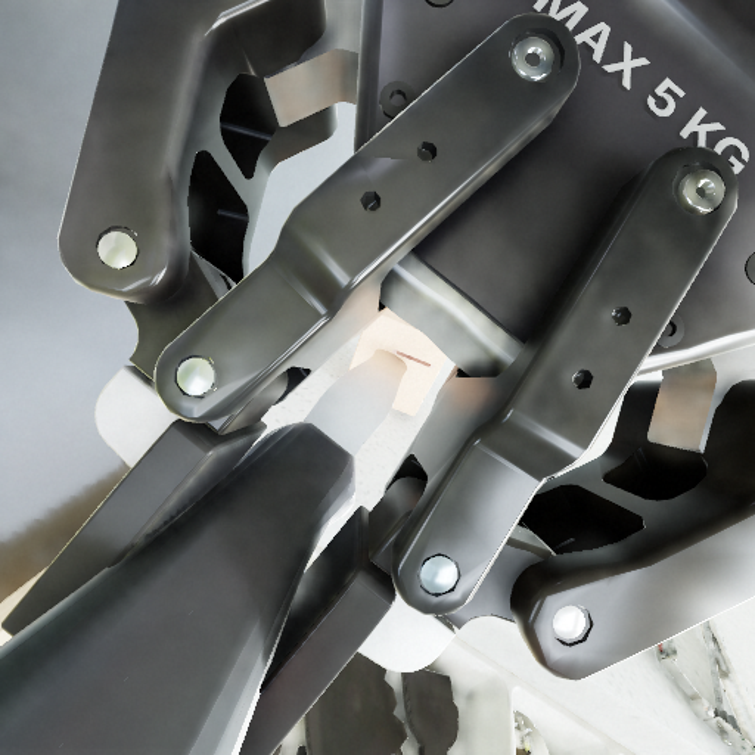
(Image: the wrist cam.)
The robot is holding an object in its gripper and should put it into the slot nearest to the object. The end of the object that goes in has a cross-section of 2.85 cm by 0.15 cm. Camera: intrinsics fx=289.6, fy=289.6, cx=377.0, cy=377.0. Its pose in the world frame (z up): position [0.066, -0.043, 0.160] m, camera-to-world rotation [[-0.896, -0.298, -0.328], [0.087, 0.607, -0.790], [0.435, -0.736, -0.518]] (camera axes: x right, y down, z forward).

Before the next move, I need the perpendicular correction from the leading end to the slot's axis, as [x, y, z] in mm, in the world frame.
[-14.3, 4.3, 4.6]
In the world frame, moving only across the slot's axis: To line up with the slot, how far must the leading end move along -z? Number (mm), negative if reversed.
-4.6
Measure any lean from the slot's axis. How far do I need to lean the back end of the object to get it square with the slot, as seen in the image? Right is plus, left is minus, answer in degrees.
3°
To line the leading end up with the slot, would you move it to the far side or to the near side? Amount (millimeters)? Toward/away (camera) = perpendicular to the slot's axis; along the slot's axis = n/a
Far side, 0.1 mm
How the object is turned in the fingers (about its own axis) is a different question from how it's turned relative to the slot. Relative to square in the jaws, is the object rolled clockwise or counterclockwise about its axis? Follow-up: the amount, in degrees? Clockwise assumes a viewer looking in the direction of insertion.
Counterclockwise, 8°
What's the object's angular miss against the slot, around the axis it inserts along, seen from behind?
8 degrees clockwise
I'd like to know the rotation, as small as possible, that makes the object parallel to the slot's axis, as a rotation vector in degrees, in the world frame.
[-12, 4, 7]
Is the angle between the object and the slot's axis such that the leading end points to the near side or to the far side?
Far side
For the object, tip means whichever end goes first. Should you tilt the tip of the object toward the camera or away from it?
toward
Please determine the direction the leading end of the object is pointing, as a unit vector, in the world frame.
[-0.40, -0.89, -0.22]
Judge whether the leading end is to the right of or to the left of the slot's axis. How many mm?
Left, 15.6 mm
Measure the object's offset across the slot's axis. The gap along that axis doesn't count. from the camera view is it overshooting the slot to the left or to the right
to the left
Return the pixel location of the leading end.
[394, 355]
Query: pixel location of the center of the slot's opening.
[413, 358]
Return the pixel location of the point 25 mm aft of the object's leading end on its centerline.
[390, 361]
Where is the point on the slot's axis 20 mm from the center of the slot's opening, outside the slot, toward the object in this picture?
[411, 370]
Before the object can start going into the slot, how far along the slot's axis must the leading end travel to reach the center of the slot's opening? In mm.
Can't tell exactly at this size: probably 0 to 14 mm. A closer look would settle it.
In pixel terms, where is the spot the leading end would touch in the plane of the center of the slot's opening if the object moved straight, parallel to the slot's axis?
[394, 354]
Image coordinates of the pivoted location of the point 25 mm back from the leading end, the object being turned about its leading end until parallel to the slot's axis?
[390, 369]
